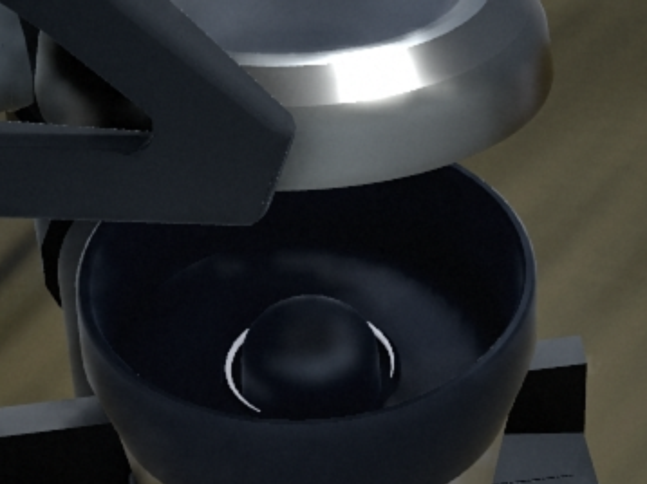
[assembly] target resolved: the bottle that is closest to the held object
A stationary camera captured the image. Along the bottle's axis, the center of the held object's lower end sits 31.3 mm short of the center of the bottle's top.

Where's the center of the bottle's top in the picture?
[305, 272]
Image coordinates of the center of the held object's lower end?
[294, 81]
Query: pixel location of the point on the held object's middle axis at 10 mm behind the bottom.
[291, 6]
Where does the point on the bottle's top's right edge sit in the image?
[538, 259]
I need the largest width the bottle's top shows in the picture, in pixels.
456 px
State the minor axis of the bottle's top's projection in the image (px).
294 px
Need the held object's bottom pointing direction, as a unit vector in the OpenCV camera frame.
[0.04, 0.88, 0.48]
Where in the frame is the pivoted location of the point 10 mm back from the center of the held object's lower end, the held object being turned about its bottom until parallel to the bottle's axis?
[290, 16]
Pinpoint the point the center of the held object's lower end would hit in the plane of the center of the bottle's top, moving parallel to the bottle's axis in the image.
[304, 274]
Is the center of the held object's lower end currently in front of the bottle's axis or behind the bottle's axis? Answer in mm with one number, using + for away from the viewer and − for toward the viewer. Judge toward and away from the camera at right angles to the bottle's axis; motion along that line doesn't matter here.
-0.6
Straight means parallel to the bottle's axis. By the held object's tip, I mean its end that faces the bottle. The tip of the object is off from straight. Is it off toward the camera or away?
toward
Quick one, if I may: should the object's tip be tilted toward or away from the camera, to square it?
Away
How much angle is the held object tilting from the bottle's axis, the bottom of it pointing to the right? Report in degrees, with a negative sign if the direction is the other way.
-1
